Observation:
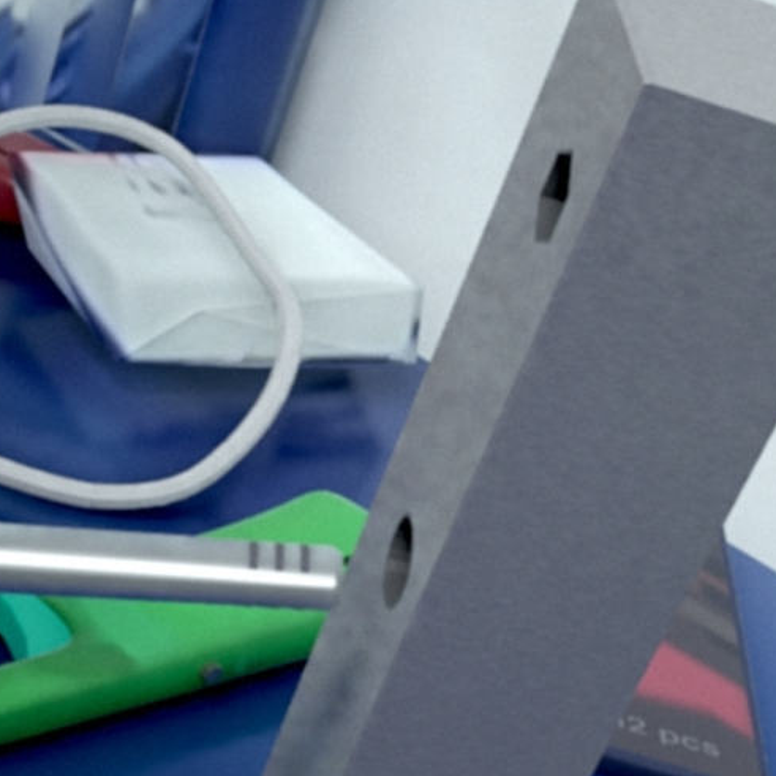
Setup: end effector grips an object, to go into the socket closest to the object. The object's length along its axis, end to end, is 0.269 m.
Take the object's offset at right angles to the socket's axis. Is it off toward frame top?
No
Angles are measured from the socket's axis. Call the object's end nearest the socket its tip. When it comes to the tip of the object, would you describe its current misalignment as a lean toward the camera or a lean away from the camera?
Toward
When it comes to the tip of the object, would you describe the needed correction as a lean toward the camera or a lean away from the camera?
Away
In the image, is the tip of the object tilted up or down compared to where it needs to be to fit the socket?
up
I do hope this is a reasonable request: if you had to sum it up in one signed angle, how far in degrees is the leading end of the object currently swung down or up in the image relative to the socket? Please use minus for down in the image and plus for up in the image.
+9°
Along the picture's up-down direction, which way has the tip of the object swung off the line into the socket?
Upward
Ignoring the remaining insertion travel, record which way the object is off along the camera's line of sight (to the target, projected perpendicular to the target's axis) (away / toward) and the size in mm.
Toward, 2 mm
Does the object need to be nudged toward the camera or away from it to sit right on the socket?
Away from it
